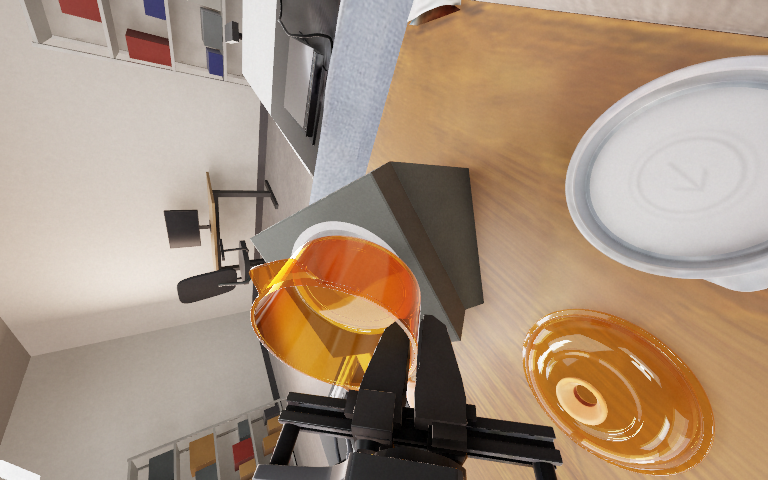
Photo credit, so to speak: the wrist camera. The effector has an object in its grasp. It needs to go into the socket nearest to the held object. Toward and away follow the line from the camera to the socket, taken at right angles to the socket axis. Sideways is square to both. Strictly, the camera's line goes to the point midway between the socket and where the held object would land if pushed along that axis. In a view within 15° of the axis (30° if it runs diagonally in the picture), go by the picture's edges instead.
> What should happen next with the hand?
Swing the object's back end 12 degrees left and 3 degrees towards the camera, pivoting on its leading end. Move the object 5.0 mm left and 21.8 mm away from the camera. Then guide it straight in.
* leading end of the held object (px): (353, 287)
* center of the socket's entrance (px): (347, 283)
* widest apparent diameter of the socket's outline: 117 px
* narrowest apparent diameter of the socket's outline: 85 px
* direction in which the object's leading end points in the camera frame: [0.19, -0.58, 0.79]
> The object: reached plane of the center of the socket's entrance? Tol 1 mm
no
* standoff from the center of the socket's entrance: 21.7 mm
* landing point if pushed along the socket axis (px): (368, 268)
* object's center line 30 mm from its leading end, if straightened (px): (328, 321)
